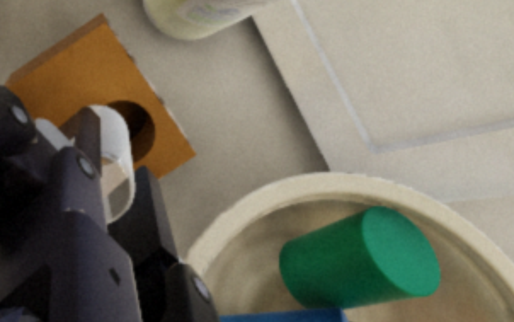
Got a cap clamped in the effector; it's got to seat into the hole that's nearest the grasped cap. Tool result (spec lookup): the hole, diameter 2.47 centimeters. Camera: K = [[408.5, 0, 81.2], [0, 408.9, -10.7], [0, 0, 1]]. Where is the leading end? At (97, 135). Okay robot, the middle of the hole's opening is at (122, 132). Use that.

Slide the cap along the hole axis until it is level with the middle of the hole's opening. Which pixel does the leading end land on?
(96, 133)
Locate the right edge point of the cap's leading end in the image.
(128, 132)
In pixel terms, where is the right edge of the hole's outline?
(155, 128)
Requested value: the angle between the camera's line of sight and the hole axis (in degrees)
24
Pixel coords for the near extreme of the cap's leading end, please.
(92, 105)
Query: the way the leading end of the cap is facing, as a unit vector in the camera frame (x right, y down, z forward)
[0.04, -0.05, 1.00]
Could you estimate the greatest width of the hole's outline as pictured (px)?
67
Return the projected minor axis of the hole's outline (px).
64
